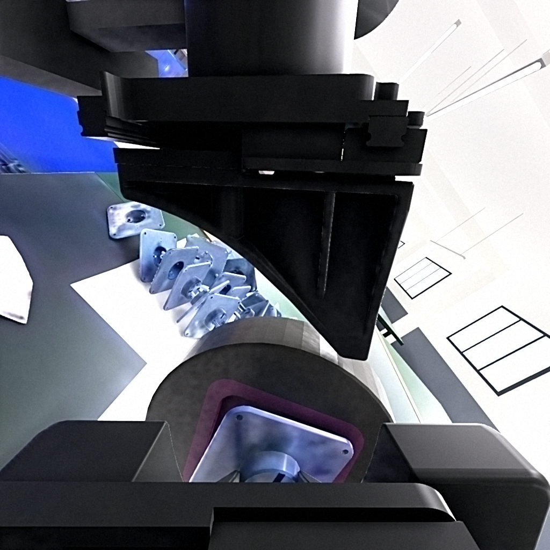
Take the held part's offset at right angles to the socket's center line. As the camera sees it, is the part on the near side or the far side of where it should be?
the near side
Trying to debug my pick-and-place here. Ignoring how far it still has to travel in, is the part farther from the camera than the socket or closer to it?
Closer
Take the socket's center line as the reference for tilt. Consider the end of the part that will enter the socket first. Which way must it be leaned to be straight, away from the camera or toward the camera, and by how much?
Away from the camera, 4.0°
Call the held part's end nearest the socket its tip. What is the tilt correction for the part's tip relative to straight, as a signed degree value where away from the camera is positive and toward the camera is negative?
+4.0°
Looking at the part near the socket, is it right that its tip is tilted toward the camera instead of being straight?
Yes
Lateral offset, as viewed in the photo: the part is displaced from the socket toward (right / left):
Right
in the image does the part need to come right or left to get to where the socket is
left
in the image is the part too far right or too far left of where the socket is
too far right
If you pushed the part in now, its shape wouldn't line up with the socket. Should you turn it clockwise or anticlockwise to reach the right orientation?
Turn it anticlockwise.
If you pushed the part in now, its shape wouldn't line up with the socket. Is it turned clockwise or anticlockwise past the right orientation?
It's turned clockwise past it.
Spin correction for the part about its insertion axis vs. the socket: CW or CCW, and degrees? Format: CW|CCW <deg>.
CCW 8.0
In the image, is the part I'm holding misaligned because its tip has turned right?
No
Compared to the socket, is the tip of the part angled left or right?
Left.
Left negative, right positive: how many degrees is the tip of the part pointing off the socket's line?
-10.3°
